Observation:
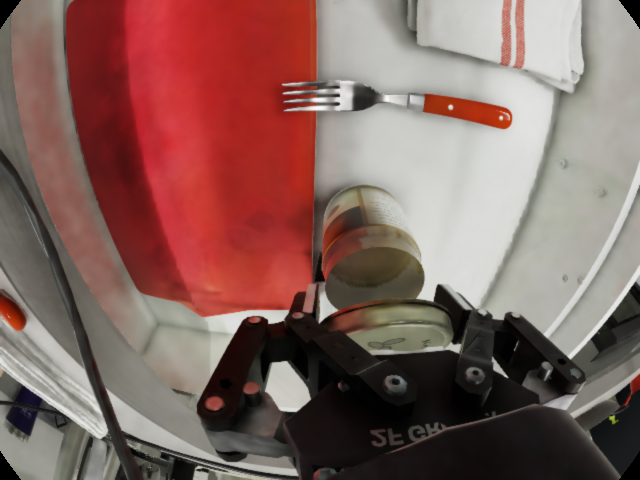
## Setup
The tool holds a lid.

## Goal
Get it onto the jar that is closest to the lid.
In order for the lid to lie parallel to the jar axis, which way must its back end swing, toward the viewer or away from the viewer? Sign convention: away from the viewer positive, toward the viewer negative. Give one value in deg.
-11
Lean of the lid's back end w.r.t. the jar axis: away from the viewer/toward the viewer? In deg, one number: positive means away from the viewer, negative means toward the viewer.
11
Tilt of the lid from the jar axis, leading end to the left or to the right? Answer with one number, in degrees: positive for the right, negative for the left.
3
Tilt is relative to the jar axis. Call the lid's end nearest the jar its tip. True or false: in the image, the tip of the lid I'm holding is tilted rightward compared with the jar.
True
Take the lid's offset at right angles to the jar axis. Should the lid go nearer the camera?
No
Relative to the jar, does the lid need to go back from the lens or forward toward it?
Back from the lens, 4.2 mm.
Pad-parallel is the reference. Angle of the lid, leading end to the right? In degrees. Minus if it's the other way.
0
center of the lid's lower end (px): (384,332)
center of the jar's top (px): (375,287)
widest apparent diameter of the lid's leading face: 136 px
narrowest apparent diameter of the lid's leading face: 54 px
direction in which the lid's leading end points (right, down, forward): [0.03, -0.73, 0.68]
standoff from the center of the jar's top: 39.0 mm
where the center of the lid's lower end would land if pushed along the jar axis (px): (376,282)
